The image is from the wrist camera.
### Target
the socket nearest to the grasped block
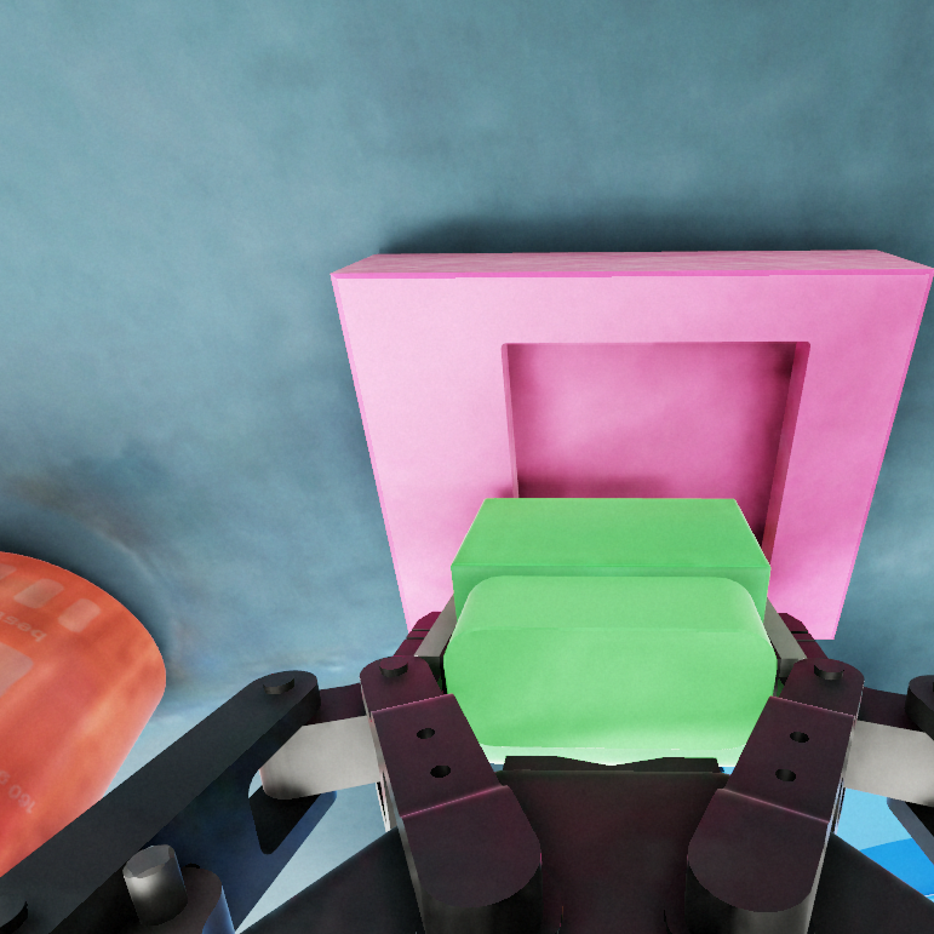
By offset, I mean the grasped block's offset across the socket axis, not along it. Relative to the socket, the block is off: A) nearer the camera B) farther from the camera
B
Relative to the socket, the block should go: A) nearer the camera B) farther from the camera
A
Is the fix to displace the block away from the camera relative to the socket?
No
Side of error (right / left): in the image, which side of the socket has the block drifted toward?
Left
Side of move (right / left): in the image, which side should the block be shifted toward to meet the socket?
Right
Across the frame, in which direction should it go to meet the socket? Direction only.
right
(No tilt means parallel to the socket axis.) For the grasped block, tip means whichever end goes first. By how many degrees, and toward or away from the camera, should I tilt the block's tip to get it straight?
7 degrees, toward the camera.
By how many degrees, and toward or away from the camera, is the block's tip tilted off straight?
7 degrees, away from the camera.
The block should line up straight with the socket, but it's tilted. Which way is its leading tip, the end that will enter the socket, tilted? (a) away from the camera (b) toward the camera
a
